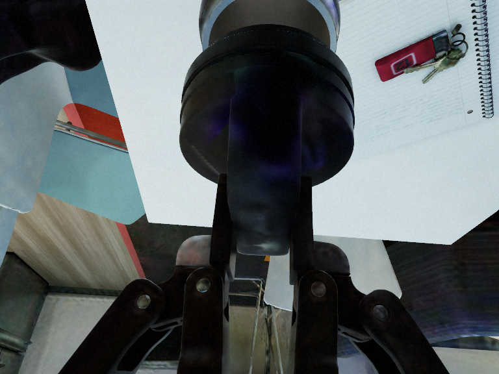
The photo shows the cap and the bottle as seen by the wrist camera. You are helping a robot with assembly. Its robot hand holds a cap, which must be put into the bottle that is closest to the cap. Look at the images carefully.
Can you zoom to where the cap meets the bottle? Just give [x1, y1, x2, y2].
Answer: [140, 0, 450, 310]
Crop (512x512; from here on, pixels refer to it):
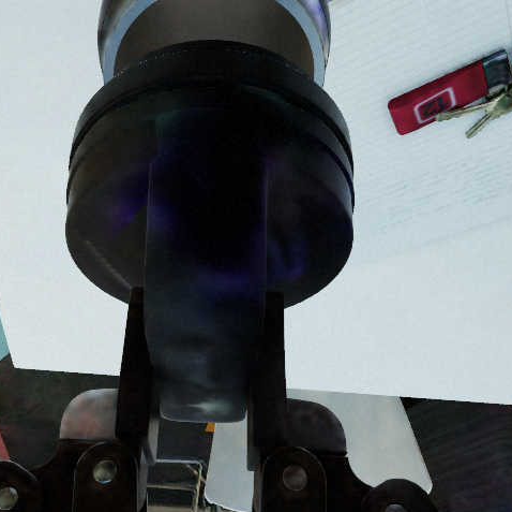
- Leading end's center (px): (210, 146)
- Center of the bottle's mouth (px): (213, 85)
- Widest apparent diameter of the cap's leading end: 243 px
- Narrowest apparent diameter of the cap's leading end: 180 px
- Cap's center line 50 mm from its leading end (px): (205, 296)
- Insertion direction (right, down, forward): [0.03, -0.83, 0.56]
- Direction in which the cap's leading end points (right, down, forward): [0.05, -0.88, 0.48]
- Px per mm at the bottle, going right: 2.8
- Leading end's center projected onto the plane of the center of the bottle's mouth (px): (210, 53)
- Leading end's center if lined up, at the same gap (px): (213, 177)
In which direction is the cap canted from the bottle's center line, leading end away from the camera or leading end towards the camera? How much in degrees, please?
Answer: Towards, 6 deg
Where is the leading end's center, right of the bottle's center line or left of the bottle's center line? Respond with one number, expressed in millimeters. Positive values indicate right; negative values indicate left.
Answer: -0.8
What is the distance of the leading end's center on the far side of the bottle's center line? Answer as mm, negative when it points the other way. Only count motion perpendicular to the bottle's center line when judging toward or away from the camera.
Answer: -12.1
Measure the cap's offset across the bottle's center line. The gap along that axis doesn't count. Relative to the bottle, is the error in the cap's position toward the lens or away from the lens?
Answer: Toward the lens
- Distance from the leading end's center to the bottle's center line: 12.1 mm
